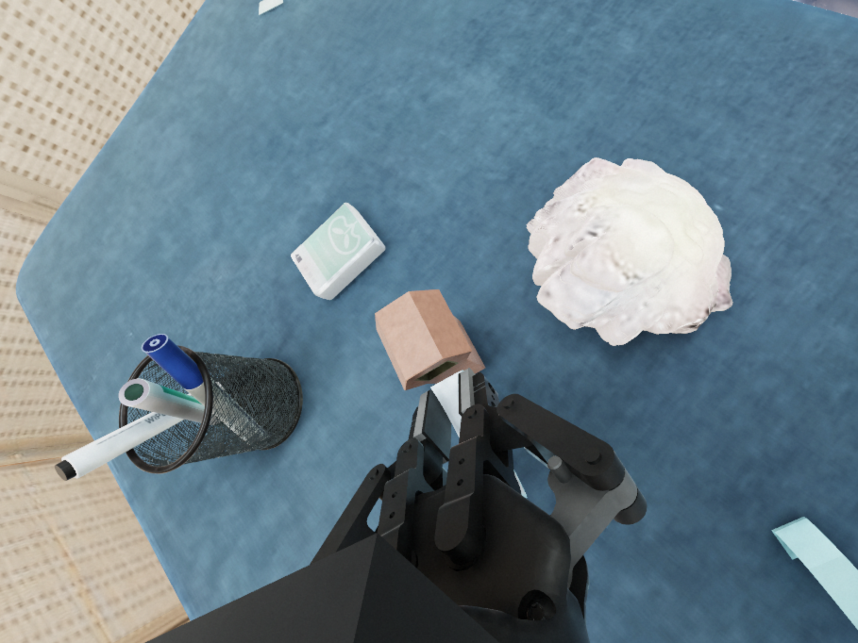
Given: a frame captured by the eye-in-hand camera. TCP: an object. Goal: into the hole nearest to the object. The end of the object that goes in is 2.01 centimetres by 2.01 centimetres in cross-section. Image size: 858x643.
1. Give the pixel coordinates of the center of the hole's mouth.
(437, 371)

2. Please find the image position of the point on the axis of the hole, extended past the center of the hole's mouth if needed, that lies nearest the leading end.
(442, 381)

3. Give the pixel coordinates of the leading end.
(448, 377)

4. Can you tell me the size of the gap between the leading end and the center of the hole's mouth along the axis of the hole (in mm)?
6 mm

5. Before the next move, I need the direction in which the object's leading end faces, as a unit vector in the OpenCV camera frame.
[-0.44, -0.85, 0.29]

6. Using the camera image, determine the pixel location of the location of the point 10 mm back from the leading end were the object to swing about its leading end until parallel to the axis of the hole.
(456, 392)

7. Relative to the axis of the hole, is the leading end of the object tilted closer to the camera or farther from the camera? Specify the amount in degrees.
closer, 1 deg

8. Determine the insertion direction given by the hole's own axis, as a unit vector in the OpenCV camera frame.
[-0.45, -0.84, 0.31]

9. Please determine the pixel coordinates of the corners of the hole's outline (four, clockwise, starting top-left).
(416, 379), (446, 361), (457, 363), (429, 380)

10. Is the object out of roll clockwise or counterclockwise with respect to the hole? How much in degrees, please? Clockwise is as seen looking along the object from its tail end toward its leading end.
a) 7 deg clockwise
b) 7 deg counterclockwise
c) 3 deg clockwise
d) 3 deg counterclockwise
a

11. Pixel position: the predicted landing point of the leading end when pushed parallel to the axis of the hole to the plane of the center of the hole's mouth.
(443, 367)

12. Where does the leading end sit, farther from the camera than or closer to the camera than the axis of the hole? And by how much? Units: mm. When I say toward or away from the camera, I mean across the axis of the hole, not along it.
Unclear from this view: somewhere between 11 mm closer and 2 mm farther. A closer look or another angle would help.

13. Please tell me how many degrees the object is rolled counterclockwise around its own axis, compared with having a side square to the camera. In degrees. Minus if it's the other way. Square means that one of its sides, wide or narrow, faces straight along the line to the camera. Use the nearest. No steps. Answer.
10

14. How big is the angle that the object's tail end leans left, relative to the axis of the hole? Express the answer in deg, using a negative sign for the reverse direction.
1

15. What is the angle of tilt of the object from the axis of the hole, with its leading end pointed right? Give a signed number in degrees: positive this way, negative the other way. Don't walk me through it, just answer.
1

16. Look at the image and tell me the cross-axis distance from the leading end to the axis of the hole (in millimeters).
4 mm
